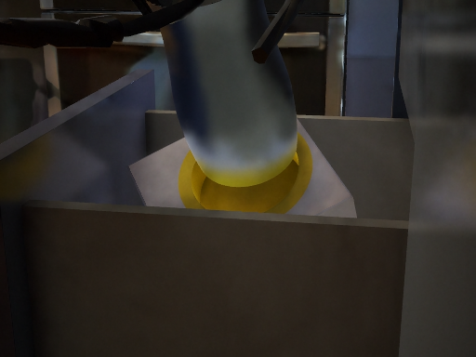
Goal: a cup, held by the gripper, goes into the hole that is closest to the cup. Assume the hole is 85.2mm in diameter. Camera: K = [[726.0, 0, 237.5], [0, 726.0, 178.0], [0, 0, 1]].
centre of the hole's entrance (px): [244, 171]
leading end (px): [247, 149]
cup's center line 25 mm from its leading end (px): [241, 126]
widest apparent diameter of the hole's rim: 110 px
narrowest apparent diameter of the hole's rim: 86 px
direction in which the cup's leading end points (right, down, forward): [0.19, 0.67, 0.72]
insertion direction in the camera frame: [0.23, 0.57, 0.79]
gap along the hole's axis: 6 mm
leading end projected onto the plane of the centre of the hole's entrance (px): [248, 154]
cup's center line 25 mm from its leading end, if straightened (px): [239, 129]
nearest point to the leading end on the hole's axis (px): [242, 166]
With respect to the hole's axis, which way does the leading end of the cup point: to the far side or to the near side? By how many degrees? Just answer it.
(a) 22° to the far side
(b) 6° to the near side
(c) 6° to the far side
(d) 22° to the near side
b
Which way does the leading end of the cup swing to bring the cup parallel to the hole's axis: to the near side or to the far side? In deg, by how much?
6° to the far side
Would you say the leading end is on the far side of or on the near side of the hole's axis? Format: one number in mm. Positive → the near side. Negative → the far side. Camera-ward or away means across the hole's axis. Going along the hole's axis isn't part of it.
-14
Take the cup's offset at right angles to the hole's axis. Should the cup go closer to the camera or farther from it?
Closer
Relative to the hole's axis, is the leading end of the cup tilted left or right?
left
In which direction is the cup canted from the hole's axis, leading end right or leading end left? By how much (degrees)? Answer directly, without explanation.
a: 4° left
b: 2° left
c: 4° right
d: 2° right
a
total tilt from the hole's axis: 8°
